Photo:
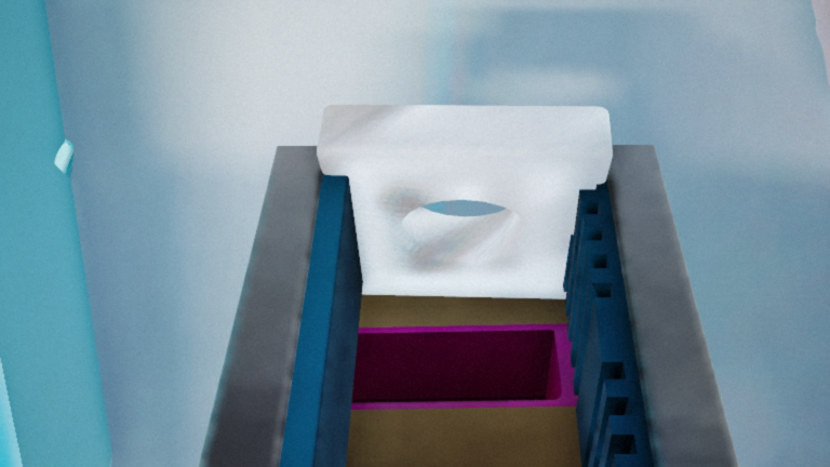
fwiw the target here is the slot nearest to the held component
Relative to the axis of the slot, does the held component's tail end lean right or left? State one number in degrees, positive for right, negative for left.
-1

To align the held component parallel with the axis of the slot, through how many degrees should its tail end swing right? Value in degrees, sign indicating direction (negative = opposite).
+1

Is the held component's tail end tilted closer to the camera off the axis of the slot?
yes

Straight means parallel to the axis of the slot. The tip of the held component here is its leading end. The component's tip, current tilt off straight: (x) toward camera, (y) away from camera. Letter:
y

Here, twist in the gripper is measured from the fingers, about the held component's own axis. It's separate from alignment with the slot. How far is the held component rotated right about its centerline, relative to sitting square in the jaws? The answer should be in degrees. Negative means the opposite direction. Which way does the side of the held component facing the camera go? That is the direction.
-2

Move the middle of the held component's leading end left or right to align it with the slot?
left

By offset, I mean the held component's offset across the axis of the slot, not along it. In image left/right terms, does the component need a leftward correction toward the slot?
Yes

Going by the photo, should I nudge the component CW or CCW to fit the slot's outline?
Nudge it 3° CCW.

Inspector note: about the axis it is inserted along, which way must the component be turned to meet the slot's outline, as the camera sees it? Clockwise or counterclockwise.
counterclockwise

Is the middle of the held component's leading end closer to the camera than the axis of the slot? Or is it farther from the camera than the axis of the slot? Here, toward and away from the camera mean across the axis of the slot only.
farther

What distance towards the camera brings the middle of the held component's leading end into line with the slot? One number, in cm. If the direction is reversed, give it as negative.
+0.14

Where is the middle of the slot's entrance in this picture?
(432, 365)

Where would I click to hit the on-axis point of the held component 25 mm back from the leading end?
(463, 153)

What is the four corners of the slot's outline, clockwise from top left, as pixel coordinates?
(310, 334), (554, 329), (563, 399), (303, 403)

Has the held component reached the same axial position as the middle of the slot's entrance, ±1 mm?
no

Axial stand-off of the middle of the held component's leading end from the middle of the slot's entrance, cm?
1.80 cm

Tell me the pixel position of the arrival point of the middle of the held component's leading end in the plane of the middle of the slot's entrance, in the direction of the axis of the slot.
(462, 358)

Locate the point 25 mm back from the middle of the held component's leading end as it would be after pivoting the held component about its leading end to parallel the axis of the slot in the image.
(466, 137)
